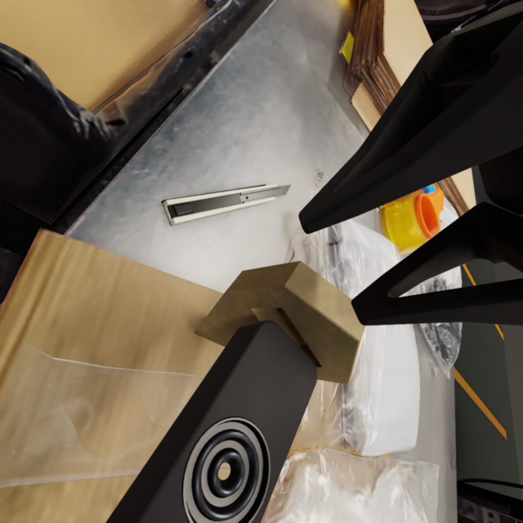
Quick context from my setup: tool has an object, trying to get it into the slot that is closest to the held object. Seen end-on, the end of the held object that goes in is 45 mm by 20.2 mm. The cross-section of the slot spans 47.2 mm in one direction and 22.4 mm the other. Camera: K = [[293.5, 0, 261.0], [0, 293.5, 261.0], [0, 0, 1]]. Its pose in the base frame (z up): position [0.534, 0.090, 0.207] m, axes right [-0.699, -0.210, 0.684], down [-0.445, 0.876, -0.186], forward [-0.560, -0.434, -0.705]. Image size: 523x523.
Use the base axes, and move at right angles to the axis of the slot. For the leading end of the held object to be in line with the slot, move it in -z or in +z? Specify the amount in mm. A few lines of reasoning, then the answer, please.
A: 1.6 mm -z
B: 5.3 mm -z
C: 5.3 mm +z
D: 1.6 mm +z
Move right ≈ 0.3 mm, along [-0.70, 0.31, 0.64]
Move away from the camera ≈ 2.3 mm, along [-0.59, 0.26, -0.77]
z: 0.3 × 0.64 + 2.3 × -0.77 = -1.6 mm
=> A
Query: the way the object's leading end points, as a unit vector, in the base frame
[-0.41, -0.91, -0.02]
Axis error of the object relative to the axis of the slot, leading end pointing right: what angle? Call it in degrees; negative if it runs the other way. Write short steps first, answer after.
Leading end at (283, 343)
50 mm back along its center line: (234, 437)
If it were straight, that would be at (233, 436)
The difference has a component of 1.9 px right
At about 2.41 px/mm, that's 1.9 / 2.41 = 0.8 mm
Its back end leans asin(0.8 / 50) = 1° that way, so its leading end points left
=> -1
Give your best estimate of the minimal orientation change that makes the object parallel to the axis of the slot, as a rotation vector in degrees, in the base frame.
[-1, 1, 0]
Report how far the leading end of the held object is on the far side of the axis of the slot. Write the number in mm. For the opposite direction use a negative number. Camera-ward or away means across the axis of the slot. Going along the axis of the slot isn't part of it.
-2.3
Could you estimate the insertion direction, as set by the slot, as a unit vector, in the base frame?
[-0.41, -0.91, 0.00]
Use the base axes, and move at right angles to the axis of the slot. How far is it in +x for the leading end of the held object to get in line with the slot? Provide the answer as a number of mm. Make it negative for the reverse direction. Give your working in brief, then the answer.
Move right ≈ 0.3 mm, along [-0.70, 0.31, 0.64]
Move away from the camera ≈ 2.3 mm, along [-0.59, 0.26, -0.77]
x: 0.3 × -0.7 + 2.3 × -0.59 = -1.6 mm
=> -1.6
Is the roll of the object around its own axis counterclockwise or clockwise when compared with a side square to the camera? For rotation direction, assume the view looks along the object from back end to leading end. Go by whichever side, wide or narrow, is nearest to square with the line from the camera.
clockwise
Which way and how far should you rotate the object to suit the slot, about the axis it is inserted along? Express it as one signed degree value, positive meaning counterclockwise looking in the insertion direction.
-12°
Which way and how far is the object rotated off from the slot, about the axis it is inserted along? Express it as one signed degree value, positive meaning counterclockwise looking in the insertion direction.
+12°
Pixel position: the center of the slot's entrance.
(286, 338)
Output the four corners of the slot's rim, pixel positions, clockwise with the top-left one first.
(250, 308), (281, 307), (322, 368), (291, 363)
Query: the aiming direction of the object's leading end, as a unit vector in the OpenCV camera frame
[0.46, -0.62, 0.64]
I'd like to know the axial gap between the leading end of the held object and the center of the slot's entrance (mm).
5.0 mm
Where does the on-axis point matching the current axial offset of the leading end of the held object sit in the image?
(283, 345)
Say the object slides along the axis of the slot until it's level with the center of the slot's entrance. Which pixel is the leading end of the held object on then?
(287, 336)
